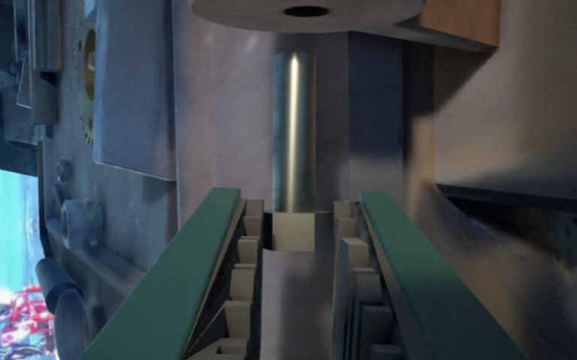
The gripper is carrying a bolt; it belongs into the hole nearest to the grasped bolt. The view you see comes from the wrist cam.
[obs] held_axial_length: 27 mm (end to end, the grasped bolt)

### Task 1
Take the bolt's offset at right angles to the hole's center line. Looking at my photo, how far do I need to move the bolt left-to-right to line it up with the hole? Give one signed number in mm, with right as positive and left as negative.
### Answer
+1.6 mm
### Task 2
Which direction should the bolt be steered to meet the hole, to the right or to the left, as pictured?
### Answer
It should be steered to the right.
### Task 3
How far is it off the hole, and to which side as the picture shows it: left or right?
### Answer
1.6 mm to the left
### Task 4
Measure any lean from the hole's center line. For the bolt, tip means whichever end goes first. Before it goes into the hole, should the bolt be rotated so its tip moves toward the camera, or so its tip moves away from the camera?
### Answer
It should be rotated so its tip moves toward the camera.
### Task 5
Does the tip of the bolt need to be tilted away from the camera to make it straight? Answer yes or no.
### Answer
no
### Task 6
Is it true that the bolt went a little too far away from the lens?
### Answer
Yes
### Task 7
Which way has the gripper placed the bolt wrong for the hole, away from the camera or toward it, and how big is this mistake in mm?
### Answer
Away from the camera, 2.2 mm.
